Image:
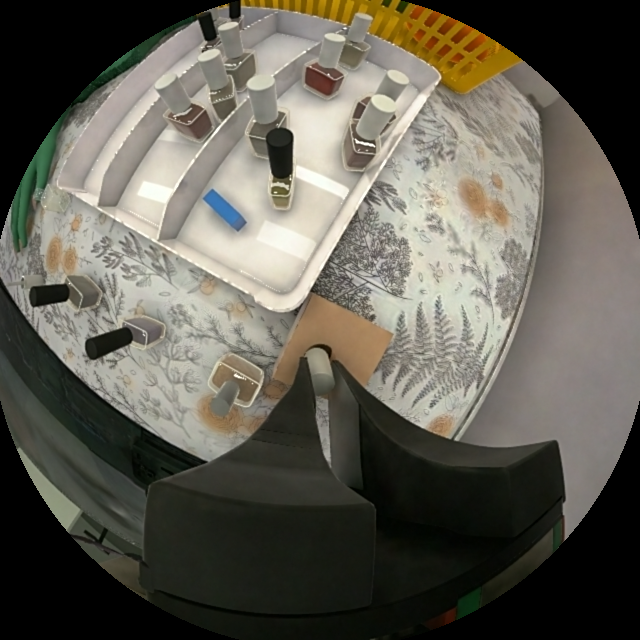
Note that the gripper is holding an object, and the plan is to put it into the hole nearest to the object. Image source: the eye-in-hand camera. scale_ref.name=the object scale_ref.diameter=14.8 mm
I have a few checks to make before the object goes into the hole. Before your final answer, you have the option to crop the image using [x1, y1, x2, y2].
[260, 310, 360, 410]
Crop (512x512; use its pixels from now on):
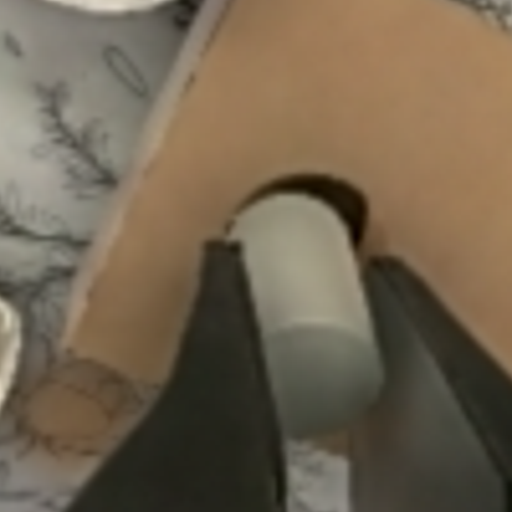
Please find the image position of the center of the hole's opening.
[305, 253]
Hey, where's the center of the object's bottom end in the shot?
[286, 249]
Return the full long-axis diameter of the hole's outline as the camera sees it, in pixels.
168 px
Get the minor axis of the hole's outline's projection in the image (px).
155 px
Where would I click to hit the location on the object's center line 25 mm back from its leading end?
[305, 364]
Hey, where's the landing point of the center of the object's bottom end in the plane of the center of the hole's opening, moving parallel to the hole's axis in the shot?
[285, 245]
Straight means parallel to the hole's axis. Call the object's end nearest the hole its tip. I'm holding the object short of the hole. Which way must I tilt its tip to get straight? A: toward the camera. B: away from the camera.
B
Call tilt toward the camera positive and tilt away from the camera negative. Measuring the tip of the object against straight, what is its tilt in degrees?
+8°
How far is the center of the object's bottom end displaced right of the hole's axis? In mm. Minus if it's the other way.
-2.1
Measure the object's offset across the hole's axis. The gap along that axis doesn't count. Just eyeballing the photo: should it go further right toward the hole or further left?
It should go further right.
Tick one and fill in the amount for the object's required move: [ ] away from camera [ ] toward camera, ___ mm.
Away from camera, 1.7 mm
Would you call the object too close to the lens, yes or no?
Yes
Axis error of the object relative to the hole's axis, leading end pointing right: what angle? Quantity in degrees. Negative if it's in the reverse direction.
4
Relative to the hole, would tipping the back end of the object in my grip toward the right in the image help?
Yes
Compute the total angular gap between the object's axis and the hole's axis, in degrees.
8 degrees
